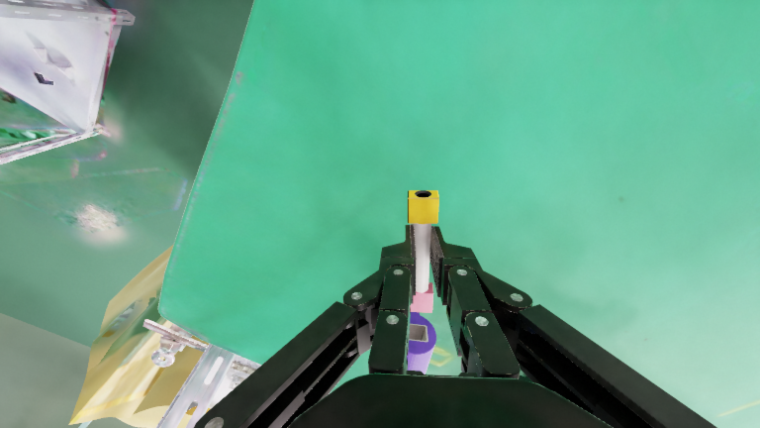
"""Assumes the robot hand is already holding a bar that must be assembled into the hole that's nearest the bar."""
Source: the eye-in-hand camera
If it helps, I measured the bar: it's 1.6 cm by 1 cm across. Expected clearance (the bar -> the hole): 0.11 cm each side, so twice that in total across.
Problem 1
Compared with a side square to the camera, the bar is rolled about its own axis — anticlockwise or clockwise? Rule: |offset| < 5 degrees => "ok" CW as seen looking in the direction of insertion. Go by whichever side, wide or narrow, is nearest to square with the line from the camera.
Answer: ok
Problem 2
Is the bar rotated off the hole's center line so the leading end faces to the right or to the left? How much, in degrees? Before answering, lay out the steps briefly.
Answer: Leading end at (419,307)
50 mm back along its center line: (421,246)
If it were straight, that would be at (434,247)
The difference has a component of 13.3 px to the left
At about 1.76 px/mm, that's 13.3 / 1.76 = 7.6 mm
Its rear end leans asin(7.6 / 50) = 9° that way, so its leading end points to the right
Answer: 9 degrees right
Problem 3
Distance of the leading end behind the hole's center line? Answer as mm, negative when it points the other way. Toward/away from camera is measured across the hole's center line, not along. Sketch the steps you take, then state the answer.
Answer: Leading end at (419,307), hole at (413,332)
Gap along the axis ≈ 29.1 mm
Pushed straight in, it lands at (412,334)
Its miss has a component of 2.7 px toward the viewer
Scale that way ≈ 1.17 px/mm
Offset = 2.7 / 1.17 = 2.3 mm
Answer: -2.3
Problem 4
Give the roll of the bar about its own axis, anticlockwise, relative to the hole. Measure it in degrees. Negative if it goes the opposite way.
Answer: -3
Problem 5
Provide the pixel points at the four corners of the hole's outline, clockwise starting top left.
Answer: (401,323), (425,326), (426,341), (401,338)
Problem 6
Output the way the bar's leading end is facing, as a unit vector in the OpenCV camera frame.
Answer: [0.05, 0.87, 0.49]
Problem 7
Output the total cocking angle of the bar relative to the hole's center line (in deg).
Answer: 9
